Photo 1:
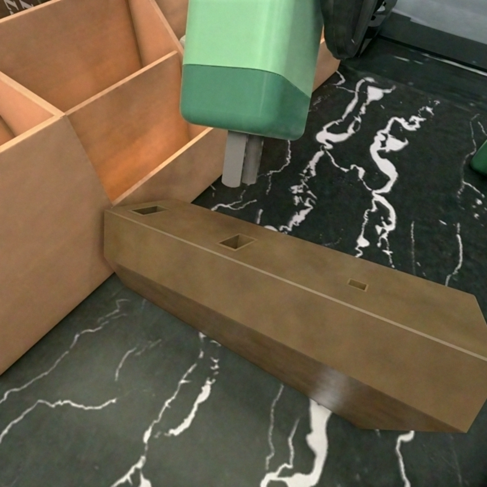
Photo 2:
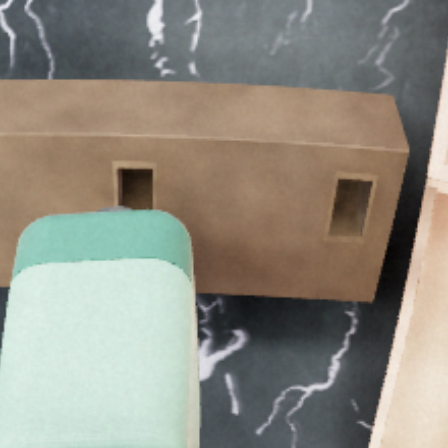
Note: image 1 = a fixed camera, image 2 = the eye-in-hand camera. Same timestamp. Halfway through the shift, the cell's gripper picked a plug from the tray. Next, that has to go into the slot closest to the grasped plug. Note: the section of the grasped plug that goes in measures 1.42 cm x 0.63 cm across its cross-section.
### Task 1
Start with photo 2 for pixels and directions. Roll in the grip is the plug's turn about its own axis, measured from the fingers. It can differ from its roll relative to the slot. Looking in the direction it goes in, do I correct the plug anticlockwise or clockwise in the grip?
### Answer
clockwise

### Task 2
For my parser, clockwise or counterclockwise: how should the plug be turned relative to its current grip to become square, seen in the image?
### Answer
clockwise

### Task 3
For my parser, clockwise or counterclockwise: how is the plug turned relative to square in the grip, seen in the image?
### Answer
counterclockwise

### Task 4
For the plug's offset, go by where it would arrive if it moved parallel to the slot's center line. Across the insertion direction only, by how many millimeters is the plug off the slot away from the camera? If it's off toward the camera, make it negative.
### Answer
-8.3 mm

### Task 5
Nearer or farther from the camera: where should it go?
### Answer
farther

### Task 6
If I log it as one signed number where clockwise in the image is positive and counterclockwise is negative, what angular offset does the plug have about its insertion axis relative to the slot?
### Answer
-5°

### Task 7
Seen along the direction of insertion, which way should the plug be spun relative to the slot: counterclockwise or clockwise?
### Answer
It should be spun clockwise.

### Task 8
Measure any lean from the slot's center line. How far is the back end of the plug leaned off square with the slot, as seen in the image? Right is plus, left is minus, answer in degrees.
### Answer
2°

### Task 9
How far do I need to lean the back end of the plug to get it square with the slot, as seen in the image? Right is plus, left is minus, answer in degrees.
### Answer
-2°

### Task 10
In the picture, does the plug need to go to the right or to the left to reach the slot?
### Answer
It needs to go to the right.

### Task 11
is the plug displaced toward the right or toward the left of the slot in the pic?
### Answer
toward the left
